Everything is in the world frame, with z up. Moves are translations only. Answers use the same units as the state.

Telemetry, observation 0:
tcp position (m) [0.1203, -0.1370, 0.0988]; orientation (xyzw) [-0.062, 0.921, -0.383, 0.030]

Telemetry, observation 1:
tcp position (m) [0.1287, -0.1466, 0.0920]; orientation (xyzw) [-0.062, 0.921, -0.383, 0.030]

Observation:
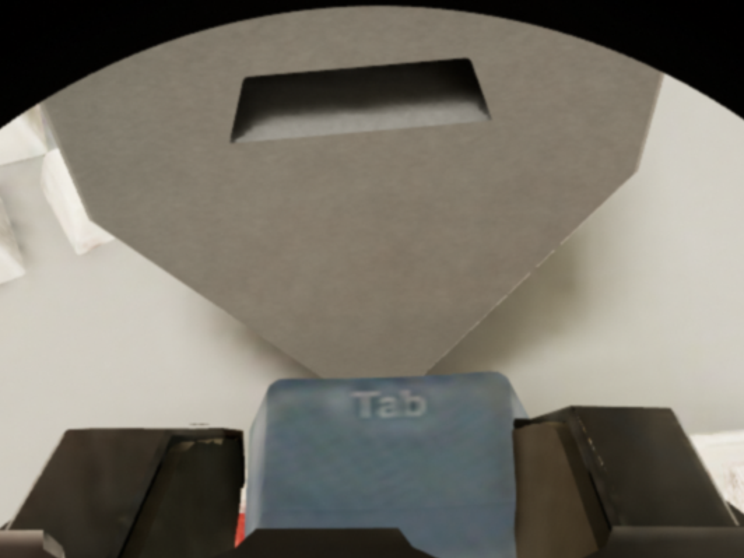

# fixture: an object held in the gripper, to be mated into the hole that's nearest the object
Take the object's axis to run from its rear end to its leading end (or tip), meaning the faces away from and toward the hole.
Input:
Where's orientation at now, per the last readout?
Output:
[-0.062, 0.921, -0.383, 0.030]
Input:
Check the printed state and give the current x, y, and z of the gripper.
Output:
[0.1287, -0.1466, 0.0920]
